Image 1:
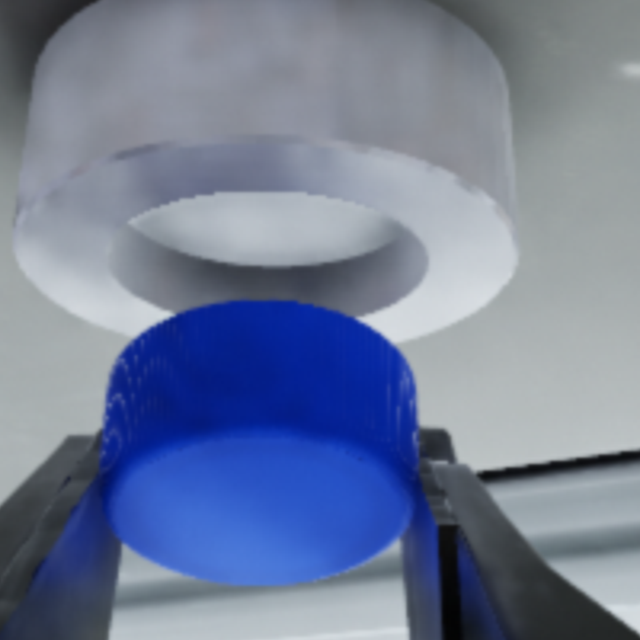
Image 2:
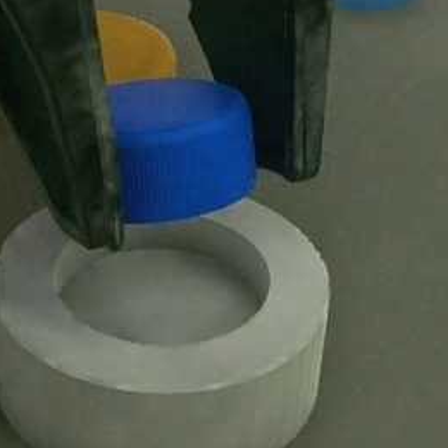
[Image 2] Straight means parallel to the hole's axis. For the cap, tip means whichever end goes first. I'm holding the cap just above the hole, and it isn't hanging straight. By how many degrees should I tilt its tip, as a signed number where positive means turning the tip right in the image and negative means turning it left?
-8°
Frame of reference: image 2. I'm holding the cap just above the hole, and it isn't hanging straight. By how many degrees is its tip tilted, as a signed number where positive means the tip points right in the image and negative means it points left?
8°
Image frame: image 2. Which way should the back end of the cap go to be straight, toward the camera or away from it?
Toward the camera, by 14°.
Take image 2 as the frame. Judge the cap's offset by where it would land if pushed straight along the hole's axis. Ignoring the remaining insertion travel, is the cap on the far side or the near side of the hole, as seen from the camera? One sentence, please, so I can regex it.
It is on the far side.
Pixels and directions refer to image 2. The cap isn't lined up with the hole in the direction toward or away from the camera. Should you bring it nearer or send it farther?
Nearer
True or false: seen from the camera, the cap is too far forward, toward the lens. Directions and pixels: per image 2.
False
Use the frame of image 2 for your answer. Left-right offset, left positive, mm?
1.4 mm
